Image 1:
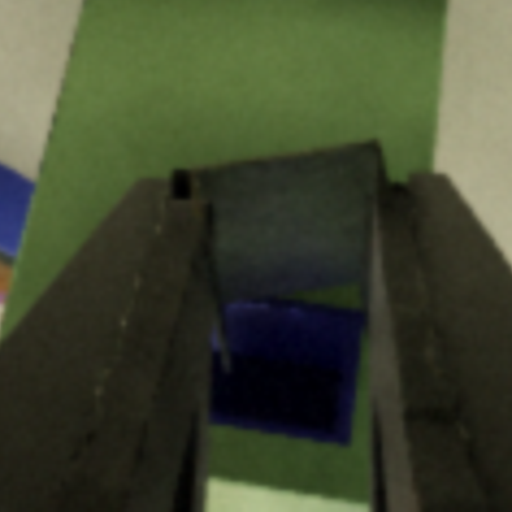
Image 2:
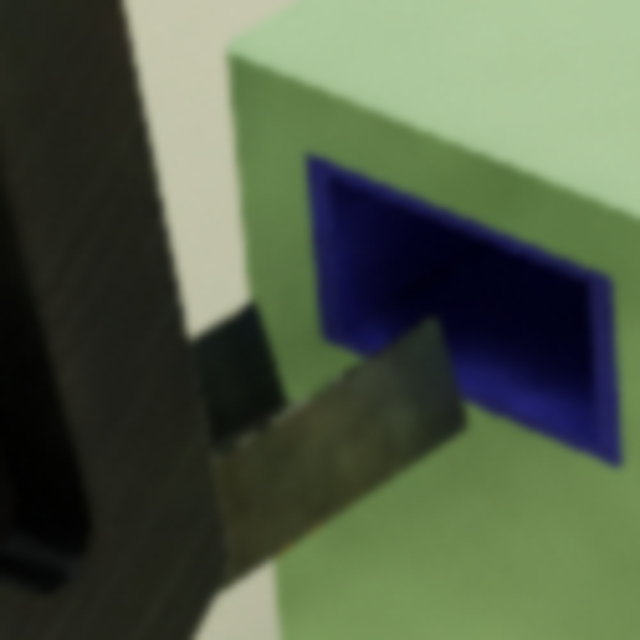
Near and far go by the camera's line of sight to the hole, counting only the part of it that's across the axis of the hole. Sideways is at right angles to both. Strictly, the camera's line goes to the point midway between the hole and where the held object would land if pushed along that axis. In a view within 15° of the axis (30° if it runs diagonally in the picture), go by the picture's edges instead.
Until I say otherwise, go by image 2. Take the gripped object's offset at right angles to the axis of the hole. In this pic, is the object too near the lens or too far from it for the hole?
Too far

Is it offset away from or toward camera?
Away

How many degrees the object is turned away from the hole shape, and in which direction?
17° counterclockwise

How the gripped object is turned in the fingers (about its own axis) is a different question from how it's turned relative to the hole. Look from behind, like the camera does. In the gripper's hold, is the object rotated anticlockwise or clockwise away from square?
It's rotated anticlockwise by 10 degrees.

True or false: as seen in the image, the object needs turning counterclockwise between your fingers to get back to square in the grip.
False
